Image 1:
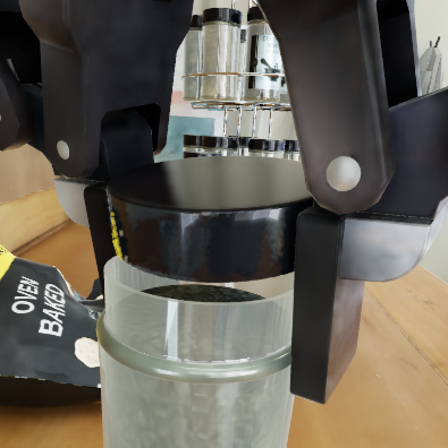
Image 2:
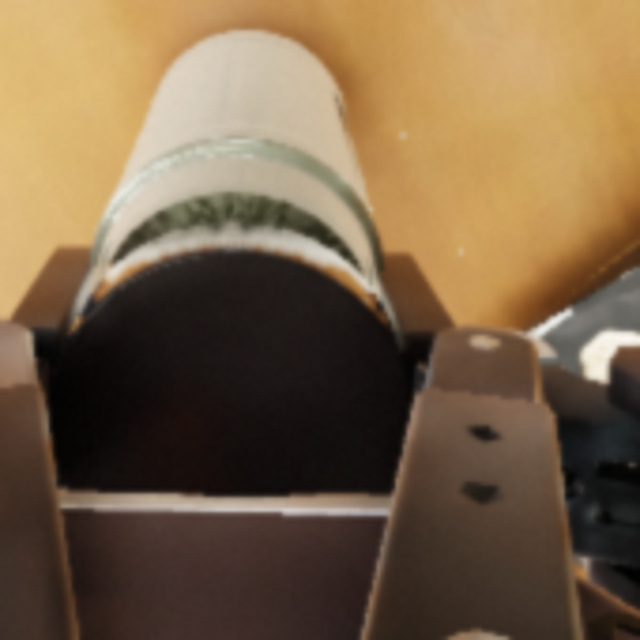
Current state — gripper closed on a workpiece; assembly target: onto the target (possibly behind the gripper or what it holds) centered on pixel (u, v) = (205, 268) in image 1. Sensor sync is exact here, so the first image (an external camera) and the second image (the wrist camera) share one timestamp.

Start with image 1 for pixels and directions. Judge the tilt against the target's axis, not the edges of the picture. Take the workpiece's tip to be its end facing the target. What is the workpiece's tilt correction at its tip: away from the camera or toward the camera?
The tip needs 7.4° toward the camera.
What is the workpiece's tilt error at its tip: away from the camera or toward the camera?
The tip is off by 7.4° away from the camera.
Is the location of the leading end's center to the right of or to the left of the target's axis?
right
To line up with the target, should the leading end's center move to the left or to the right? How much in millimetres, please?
left, 3 mm
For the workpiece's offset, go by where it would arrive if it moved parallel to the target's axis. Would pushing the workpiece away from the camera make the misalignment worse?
Yes
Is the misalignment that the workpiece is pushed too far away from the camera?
Yes
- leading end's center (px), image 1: [222, 237]
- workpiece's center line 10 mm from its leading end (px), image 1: [221, 189]
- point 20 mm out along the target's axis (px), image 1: [210, 164]
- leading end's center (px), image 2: [234, 382]
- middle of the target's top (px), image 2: [234, 320]
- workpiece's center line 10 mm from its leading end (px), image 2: [231, 417]
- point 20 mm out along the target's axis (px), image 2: [228, 408]
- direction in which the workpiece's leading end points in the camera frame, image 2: [0.00, -0.23, 0.97]
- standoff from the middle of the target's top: 5 mm
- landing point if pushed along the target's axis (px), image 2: [235, 360]
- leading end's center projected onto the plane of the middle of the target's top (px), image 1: [220, 262]
